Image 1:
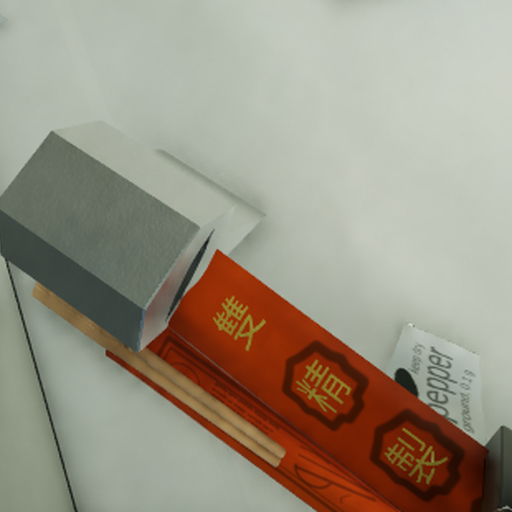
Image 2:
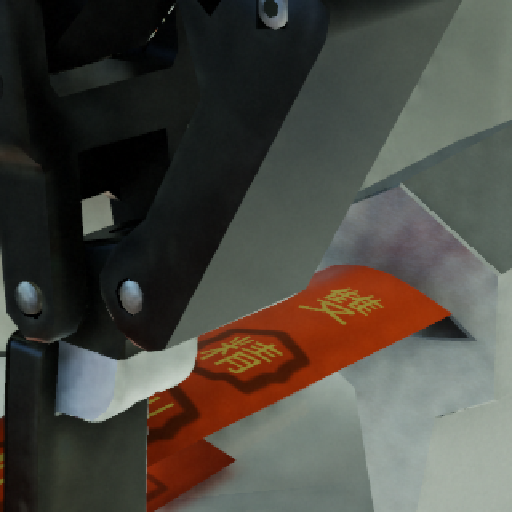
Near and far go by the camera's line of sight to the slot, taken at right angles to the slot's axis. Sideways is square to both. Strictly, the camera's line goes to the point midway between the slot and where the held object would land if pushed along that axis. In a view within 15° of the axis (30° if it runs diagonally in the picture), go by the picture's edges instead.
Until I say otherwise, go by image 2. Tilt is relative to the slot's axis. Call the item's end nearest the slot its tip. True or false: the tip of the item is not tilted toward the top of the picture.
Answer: True

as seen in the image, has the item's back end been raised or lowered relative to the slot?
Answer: it's been raised.

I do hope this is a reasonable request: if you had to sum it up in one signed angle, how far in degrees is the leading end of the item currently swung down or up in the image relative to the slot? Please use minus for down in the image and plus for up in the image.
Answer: -3°

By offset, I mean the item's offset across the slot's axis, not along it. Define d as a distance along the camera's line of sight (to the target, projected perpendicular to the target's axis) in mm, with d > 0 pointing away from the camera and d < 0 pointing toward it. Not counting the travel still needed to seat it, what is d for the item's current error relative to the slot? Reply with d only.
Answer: -4.2

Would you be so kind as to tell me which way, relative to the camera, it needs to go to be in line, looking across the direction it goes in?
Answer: Away from the camera

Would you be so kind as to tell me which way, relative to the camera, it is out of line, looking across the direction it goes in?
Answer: Toward the camera

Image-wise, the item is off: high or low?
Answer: High

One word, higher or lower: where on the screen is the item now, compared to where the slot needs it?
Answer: higher

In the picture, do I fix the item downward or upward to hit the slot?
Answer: Fix it downward in the picture.

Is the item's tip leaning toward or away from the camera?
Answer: It's leaning toward the camera.

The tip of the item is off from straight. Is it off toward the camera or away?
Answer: toward
